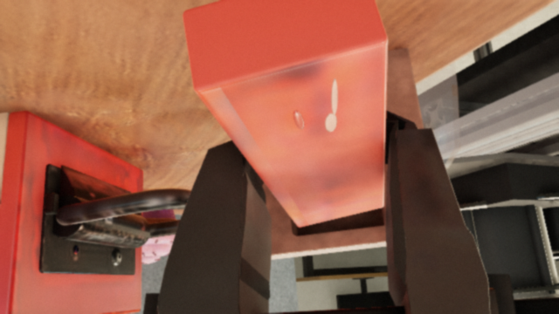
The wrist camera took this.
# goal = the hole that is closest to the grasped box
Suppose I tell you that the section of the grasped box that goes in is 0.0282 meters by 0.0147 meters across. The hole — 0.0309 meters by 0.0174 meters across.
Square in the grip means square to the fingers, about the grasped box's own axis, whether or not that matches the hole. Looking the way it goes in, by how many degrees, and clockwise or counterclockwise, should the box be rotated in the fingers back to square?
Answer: It should be rotated 8.7° clockwise back to square.
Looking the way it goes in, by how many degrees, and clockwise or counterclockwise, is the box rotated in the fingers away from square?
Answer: It's rotated 8.7° counterclockwise away from square.
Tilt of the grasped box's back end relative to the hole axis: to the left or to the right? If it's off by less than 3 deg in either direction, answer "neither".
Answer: neither
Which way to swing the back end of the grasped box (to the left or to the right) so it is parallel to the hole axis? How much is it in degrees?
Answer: right, 1.0 deg
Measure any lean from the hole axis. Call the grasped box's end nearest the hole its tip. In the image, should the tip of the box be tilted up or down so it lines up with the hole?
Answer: up
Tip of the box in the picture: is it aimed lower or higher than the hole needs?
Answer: lower
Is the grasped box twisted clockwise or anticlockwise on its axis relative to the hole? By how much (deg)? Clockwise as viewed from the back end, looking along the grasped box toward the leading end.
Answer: anticlockwise, 6.1 deg
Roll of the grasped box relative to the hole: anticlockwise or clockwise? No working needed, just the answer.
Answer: anticlockwise
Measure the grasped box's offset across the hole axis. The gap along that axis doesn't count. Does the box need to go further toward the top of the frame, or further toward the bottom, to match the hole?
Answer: Further toward the bottom
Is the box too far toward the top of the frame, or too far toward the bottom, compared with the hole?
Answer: Too far toward the top
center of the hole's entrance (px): [336, 204]
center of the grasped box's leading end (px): [335, 196]
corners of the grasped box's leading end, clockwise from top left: [288, 185], [372, 165], [384, 208], [297, 228]
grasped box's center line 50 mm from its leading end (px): [322, 138]
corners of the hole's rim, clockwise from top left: [286, 184], [379, 171], [388, 225], [292, 236]
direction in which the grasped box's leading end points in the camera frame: [0.16, 0.33, 0.93]
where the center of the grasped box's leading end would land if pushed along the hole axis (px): [335, 198]
